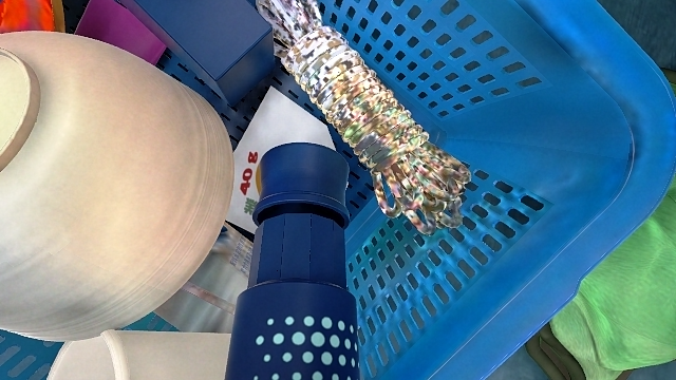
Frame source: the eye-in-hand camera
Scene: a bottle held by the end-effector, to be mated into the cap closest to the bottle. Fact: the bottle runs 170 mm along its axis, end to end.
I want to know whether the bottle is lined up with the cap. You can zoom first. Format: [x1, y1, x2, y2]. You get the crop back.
[200, 130, 450, 380]
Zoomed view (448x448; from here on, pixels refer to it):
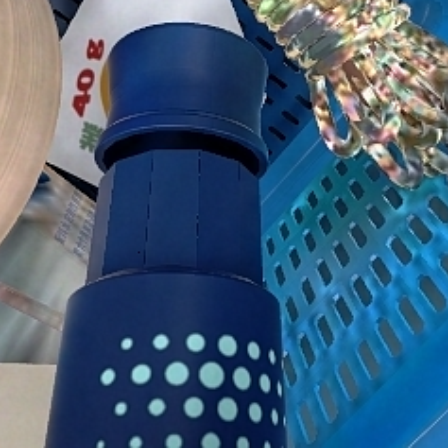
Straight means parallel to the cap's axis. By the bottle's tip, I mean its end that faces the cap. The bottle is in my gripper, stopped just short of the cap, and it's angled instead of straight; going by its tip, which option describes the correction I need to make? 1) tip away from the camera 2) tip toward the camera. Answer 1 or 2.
2
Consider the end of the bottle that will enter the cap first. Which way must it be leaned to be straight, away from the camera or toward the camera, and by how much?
Toward the camera, 7°
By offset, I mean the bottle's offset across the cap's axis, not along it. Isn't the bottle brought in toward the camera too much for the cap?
Yes
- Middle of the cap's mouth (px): [182, 165]
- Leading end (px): [181, 189]
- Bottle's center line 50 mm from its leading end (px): [170, 398]
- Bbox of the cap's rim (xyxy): [103, 130, 260, 193]
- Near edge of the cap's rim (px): [184, 130]
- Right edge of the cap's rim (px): [260, 169]
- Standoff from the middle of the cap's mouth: 9 mm
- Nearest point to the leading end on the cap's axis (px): [180, 196]
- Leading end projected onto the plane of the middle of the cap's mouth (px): [183, 157]
